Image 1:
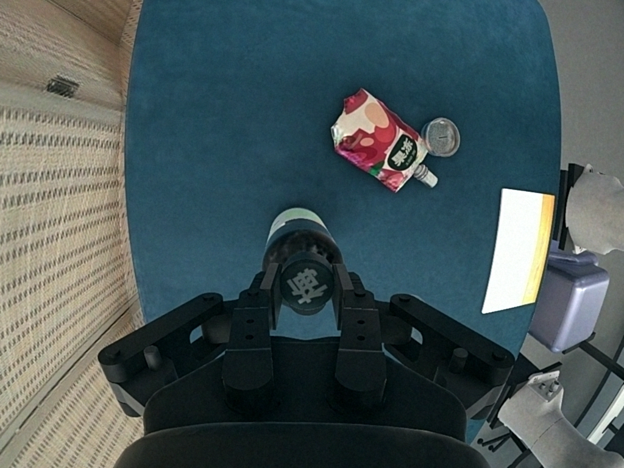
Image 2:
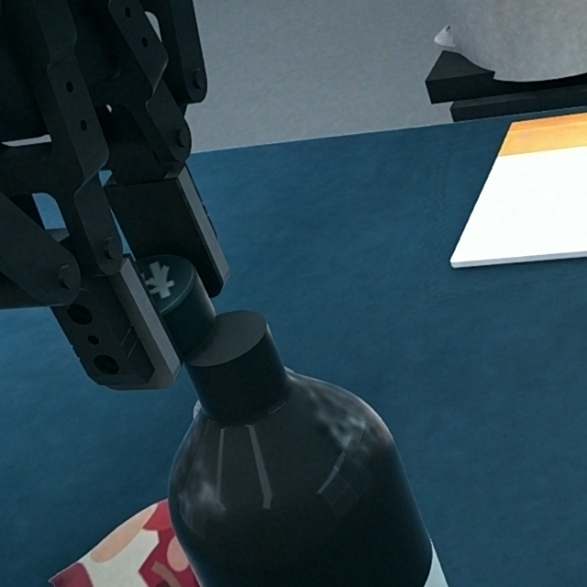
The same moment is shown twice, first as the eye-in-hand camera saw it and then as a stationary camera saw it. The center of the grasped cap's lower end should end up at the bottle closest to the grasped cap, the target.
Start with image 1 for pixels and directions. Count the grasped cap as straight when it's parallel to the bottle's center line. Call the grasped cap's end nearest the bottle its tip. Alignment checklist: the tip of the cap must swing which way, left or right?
left
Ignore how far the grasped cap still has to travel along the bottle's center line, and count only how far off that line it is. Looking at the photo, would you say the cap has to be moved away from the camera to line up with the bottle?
Yes
